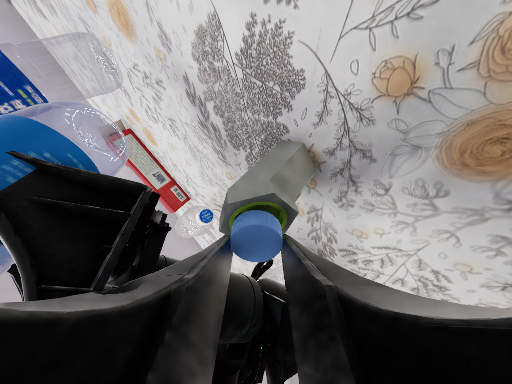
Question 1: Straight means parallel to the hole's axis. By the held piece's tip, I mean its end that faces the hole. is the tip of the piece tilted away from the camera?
yes
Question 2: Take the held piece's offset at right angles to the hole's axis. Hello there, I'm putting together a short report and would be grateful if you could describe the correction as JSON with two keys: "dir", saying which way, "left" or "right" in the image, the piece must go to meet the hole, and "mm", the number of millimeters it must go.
{"dir": "right", "mm": 2.2}
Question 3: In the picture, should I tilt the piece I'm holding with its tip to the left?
Yes
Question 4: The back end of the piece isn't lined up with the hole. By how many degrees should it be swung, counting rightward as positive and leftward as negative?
+7°
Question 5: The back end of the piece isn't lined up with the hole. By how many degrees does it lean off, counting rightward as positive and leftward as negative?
-7°
